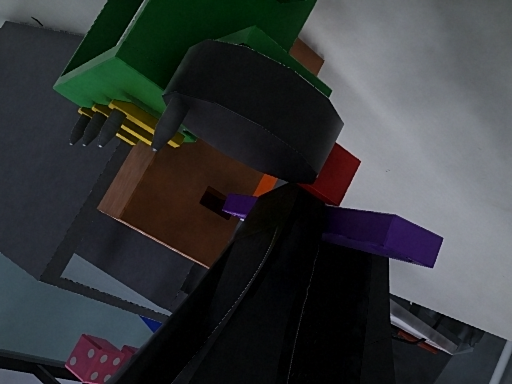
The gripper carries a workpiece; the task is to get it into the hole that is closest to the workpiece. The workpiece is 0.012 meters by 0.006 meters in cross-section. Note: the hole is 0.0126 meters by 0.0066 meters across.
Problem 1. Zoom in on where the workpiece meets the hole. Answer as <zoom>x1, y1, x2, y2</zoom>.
<zoom>170, 140, 280, 250</zoom>
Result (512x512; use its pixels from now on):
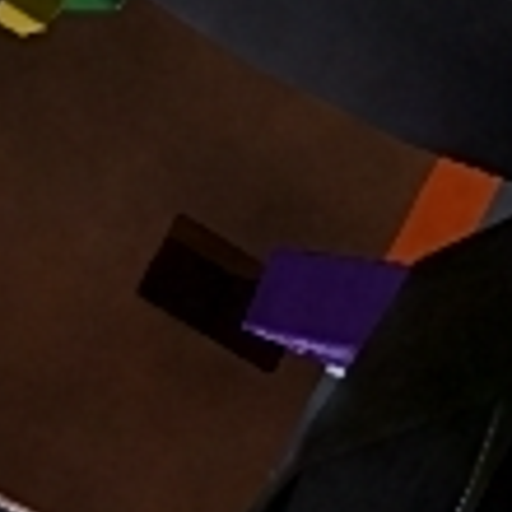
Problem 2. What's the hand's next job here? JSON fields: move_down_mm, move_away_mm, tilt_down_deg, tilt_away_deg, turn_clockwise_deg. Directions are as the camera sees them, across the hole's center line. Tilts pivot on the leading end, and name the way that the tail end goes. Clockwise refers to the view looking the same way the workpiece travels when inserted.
{"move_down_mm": 0.2, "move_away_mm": -4.0, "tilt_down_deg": 1, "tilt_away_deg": 7, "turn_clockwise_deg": 7}
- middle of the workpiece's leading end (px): [331, 318]
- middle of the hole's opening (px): [226, 294]
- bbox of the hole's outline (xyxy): [134, 210, 315, 376]
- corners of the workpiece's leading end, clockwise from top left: [273, 245], [420, 310], [389, 390], [240, 326]
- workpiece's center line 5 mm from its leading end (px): [358, 323]
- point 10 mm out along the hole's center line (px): [289, 310]
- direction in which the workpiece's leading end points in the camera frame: [-0.39, -0.04, 0.92]
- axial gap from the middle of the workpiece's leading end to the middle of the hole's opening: 8.8 mm
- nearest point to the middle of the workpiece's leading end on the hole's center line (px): [281, 308]
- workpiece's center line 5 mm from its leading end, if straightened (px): [366, 327]
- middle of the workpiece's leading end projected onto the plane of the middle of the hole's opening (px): [275, 304]
